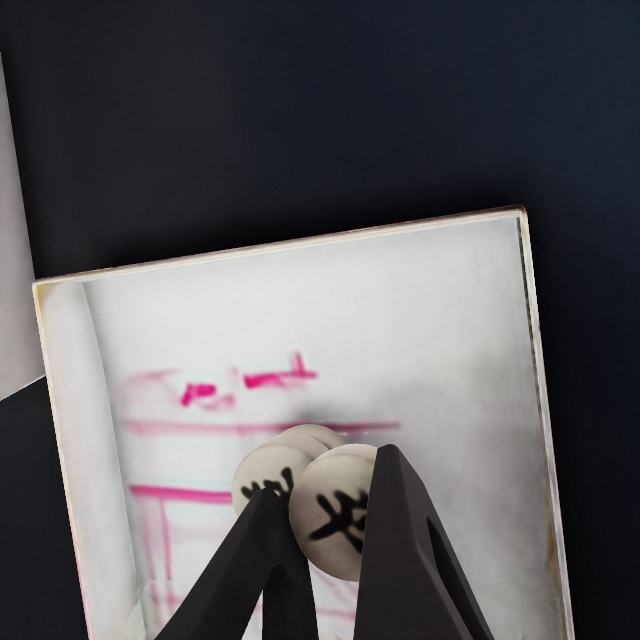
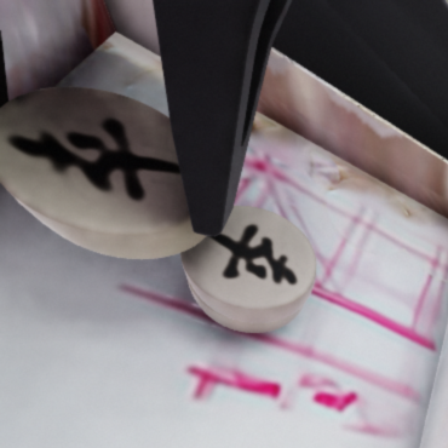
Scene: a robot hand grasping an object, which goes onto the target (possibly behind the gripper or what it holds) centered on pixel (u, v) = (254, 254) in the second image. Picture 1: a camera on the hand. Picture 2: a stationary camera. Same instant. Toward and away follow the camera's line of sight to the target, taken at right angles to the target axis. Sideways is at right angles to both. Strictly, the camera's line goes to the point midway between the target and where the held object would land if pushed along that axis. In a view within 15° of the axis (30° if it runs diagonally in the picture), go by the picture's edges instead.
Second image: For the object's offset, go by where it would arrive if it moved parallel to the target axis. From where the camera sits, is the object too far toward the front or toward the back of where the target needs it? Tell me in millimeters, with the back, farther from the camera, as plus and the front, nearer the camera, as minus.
+11.8 mm
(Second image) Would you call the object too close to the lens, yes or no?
No
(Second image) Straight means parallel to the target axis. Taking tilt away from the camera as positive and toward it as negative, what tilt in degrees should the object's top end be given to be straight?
+3°
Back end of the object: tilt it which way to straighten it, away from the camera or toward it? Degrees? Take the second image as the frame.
Away from the camera, 3°
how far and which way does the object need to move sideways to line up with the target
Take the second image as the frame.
16.7 mm right
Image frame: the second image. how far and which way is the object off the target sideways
16.7 mm left
